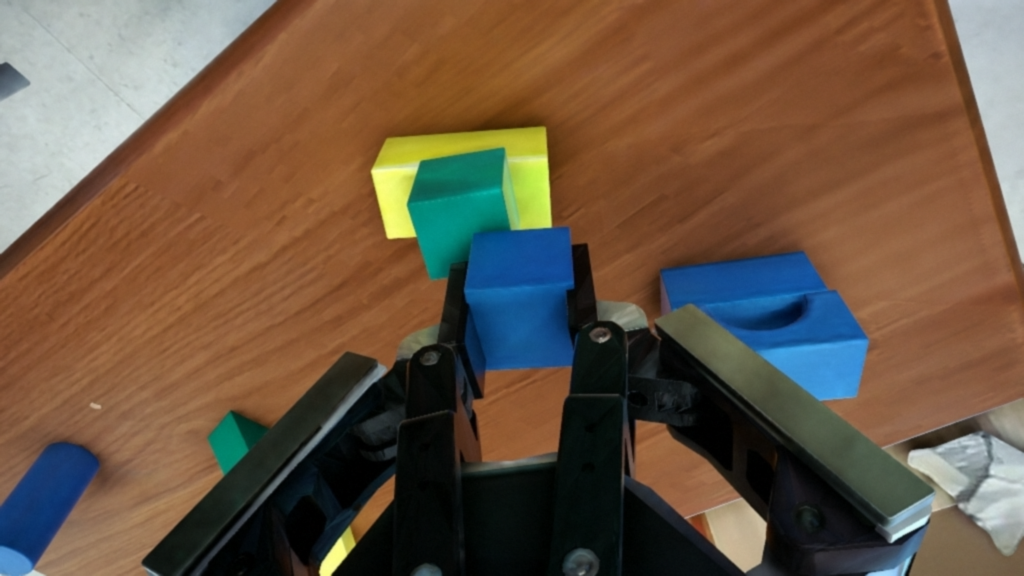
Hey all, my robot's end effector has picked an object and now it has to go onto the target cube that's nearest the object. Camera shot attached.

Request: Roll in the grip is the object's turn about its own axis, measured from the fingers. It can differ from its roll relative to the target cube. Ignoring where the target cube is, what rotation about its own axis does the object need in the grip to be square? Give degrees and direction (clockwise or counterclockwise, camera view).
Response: 6° counterclockwise
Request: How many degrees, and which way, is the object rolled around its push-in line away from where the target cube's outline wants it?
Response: 5° clockwise.
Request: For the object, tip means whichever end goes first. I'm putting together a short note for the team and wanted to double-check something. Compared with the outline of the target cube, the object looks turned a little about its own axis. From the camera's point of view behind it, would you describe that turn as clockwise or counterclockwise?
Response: Clockwise
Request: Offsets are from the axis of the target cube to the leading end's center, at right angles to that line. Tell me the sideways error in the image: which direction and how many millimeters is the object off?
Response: Right, 19.5 mm
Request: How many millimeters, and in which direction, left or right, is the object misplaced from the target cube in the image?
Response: 19.5 mm, right
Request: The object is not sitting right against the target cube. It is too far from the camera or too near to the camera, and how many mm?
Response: Too far from the camera, by 8.1 mm.
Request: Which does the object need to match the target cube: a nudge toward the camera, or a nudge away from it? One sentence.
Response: It needs a nudge toward the camera.
